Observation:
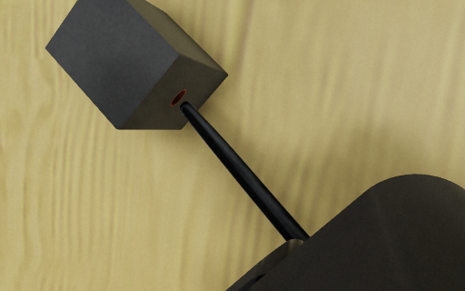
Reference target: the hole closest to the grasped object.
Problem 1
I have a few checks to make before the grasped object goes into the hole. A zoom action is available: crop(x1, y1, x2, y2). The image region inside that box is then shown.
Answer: crop(120, 70, 260, 210)
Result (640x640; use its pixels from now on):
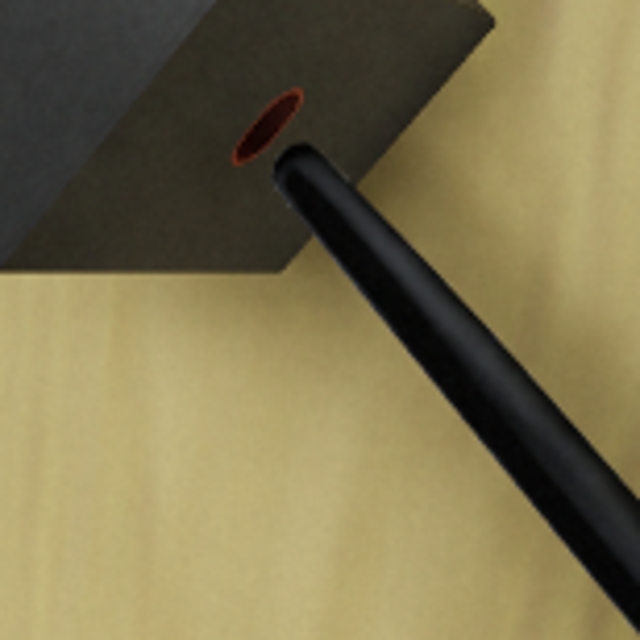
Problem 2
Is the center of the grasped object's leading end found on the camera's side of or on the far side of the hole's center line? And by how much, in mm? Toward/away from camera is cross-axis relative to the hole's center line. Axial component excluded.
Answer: 7.9 mm to the camera's side
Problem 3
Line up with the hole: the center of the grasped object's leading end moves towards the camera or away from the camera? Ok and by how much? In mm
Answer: 7.9 mm away
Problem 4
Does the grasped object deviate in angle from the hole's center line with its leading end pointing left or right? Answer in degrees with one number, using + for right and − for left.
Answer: 3.3
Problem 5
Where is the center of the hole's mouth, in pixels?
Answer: (267, 127)
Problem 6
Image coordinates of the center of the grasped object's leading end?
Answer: (283, 153)
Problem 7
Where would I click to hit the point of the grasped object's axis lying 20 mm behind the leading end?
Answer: (446, 346)
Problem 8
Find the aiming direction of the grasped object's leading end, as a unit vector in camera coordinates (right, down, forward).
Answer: [-0.63, -0.74, 0.22]
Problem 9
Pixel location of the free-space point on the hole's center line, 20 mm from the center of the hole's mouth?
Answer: (430, 297)
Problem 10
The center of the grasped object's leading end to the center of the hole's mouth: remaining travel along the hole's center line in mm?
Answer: 5.7 mm
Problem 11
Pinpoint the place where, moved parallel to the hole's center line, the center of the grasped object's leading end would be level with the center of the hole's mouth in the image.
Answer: (235, 102)
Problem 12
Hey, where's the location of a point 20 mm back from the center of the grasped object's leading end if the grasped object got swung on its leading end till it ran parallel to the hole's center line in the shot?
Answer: (458, 336)
